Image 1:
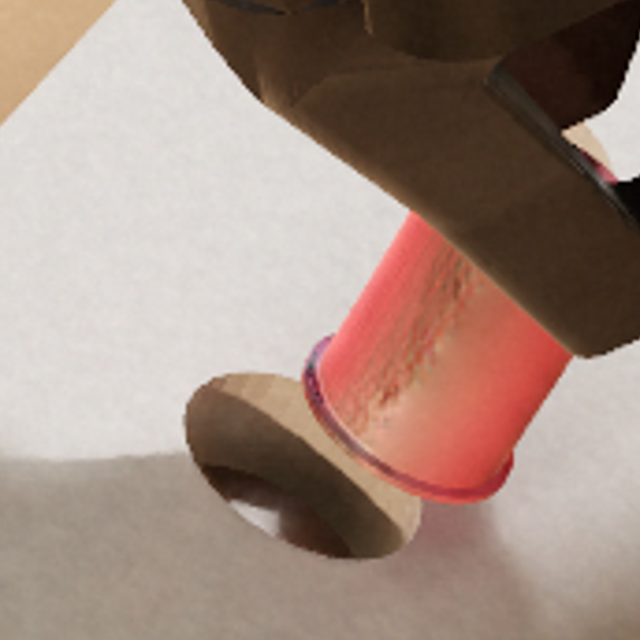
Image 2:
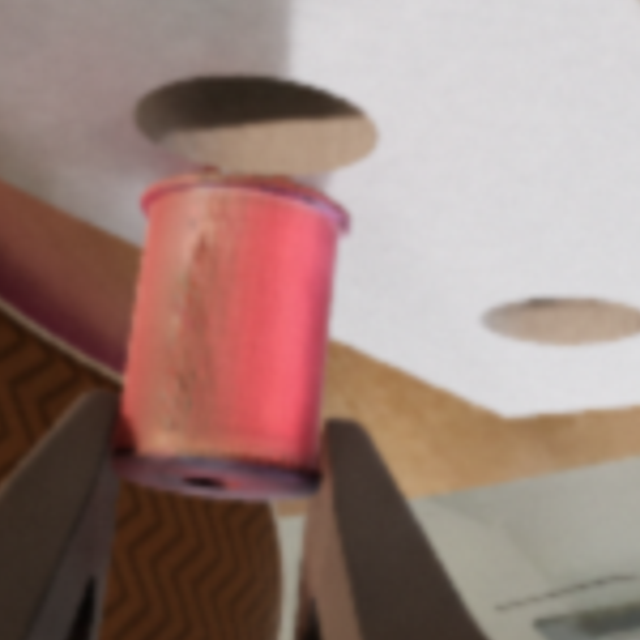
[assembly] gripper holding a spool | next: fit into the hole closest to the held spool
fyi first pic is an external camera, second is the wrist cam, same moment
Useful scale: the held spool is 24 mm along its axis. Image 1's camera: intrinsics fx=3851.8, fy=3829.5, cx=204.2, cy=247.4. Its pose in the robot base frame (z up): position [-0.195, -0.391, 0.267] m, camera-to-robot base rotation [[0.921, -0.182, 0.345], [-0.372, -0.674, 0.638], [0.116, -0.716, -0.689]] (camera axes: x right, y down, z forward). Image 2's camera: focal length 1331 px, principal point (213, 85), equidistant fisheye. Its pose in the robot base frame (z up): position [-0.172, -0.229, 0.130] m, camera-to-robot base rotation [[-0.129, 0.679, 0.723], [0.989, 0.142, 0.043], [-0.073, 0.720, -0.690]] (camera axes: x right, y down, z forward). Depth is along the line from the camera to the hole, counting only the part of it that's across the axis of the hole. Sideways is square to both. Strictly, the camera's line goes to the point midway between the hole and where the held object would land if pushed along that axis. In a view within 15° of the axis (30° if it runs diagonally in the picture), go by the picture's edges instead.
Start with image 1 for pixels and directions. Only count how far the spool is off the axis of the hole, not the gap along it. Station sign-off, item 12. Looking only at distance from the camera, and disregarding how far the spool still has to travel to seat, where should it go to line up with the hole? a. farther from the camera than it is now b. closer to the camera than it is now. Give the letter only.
b
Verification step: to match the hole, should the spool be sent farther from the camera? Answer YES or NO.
NO
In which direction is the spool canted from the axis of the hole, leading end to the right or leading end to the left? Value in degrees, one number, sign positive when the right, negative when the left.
-1
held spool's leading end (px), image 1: (404, 424)
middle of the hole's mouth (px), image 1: (304, 463)
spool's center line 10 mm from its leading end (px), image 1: (463, 329)
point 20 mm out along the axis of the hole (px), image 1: (418, 269)
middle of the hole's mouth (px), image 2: (255, 129)
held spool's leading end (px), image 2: (246, 206)
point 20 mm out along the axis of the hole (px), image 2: (229, 368)
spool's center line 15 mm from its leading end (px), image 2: (226, 376)
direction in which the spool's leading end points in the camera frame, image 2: [0.12, -0.90, 0.42]
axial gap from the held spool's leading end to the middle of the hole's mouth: 3.9 mm
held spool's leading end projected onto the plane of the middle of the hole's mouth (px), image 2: (251, 164)
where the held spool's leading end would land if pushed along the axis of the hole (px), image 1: (383, 459)
